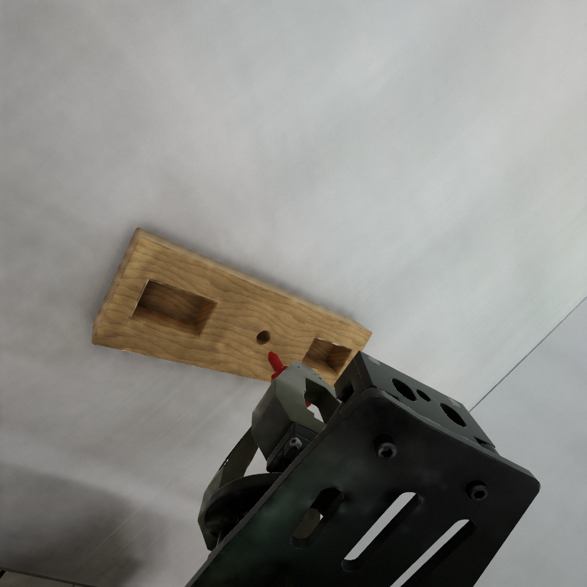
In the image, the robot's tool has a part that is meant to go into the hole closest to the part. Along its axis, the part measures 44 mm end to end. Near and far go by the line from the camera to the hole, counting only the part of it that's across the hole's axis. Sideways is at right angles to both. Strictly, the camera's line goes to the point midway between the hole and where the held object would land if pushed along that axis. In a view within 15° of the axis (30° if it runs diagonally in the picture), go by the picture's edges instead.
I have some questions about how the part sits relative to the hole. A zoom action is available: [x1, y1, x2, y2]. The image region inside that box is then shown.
[220, 280, 320, 380]
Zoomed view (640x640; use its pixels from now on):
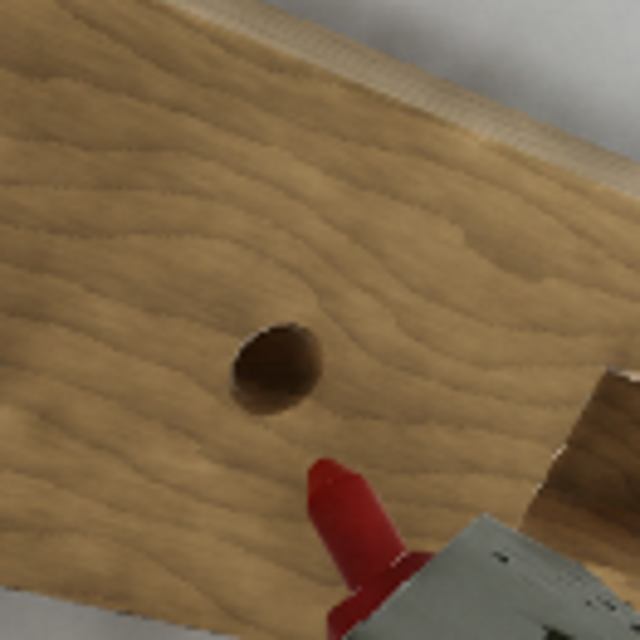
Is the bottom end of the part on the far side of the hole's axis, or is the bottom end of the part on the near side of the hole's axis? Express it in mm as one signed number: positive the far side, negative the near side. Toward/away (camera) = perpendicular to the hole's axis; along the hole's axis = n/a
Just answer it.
+3.5
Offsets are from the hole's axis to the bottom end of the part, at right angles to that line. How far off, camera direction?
3.5 mm too far from the camera.
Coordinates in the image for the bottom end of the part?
(321, 468)
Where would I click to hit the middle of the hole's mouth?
(276, 369)
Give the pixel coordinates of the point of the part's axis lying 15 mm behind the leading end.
(377, 568)
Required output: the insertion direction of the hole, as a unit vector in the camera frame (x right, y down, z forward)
[-0.45, -0.36, 0.82]
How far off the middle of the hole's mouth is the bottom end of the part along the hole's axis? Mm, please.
13.1 mm
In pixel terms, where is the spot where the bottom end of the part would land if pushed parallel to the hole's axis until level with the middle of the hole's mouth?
(272, 406)
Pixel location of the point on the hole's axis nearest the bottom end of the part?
(325, 431)
